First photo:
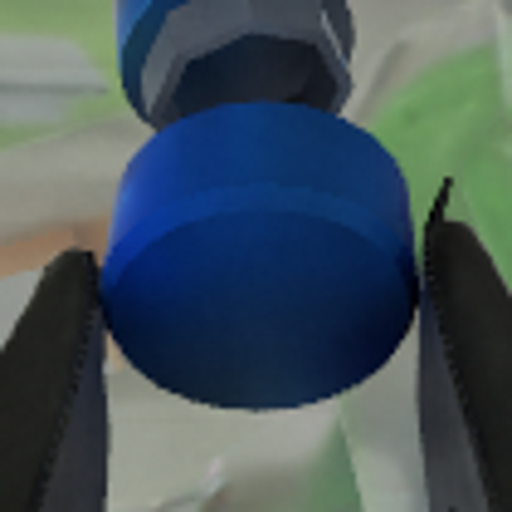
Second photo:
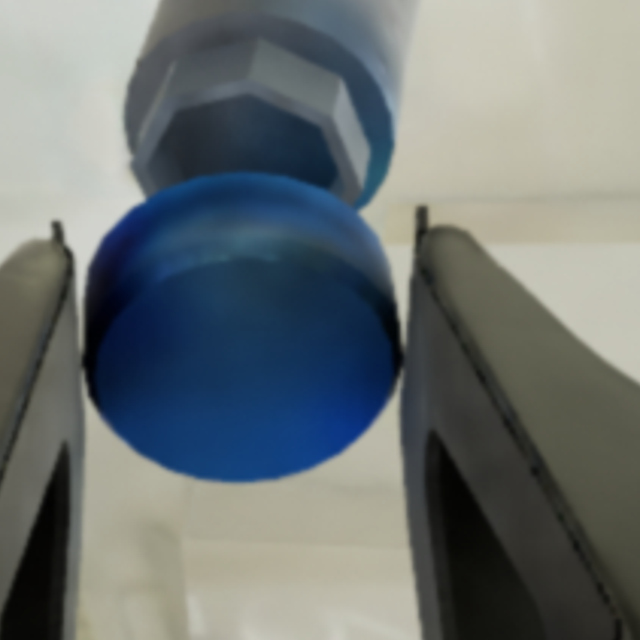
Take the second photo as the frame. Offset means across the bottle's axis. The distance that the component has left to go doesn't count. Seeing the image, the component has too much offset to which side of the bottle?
The right

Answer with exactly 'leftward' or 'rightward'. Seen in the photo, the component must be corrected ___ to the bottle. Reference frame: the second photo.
leftward

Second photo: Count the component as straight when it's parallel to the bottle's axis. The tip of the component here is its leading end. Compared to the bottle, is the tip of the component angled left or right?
Left.

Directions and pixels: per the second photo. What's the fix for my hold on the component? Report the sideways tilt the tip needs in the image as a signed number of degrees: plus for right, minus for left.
12°

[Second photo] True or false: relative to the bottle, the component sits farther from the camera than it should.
True

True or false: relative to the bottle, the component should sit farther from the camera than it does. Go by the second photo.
False

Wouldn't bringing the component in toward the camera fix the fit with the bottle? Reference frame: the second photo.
Yes
